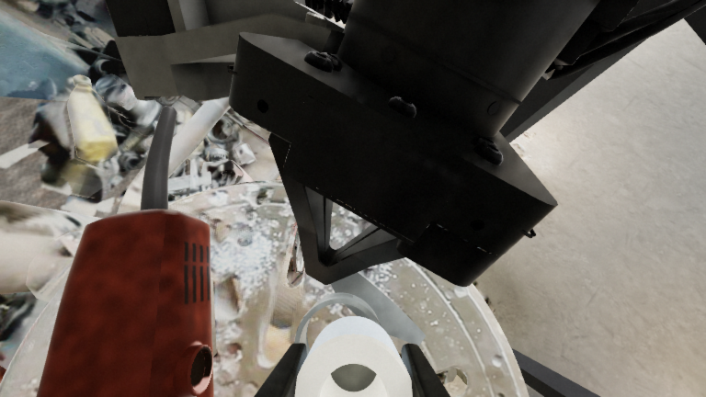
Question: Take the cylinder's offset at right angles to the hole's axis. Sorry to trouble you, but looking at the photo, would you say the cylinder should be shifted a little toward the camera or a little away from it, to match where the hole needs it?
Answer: toward

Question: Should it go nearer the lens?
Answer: Yes

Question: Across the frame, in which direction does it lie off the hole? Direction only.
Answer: right
